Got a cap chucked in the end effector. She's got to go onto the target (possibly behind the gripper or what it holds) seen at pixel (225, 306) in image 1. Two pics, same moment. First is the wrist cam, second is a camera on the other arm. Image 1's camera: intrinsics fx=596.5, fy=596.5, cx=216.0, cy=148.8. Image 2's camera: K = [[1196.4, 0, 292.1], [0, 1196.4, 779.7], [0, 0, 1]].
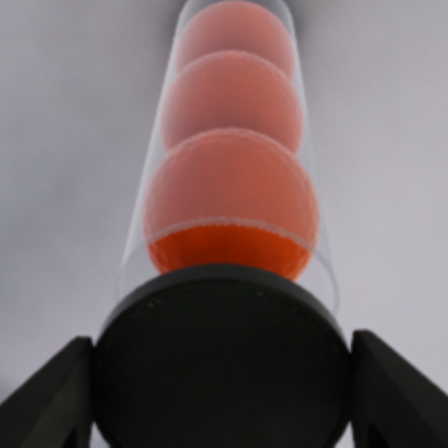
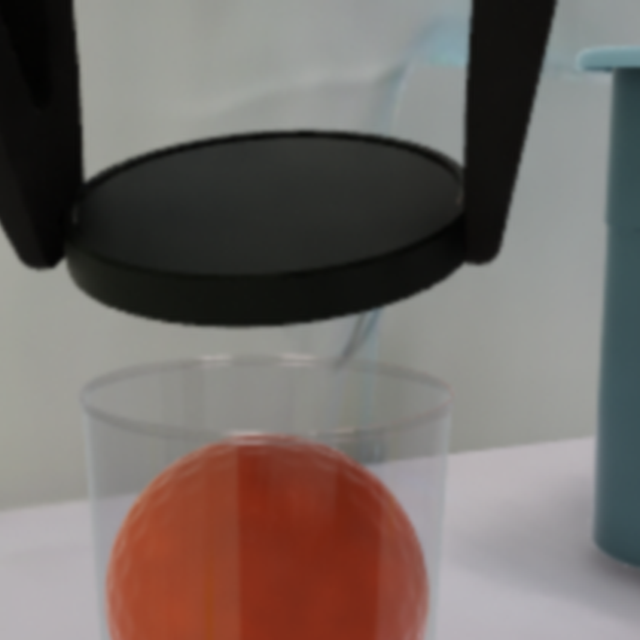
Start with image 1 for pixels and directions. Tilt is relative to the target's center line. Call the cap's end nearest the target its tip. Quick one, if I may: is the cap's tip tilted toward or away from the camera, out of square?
Away
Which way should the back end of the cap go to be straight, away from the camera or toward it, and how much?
Away from the camera, 15 degrees.
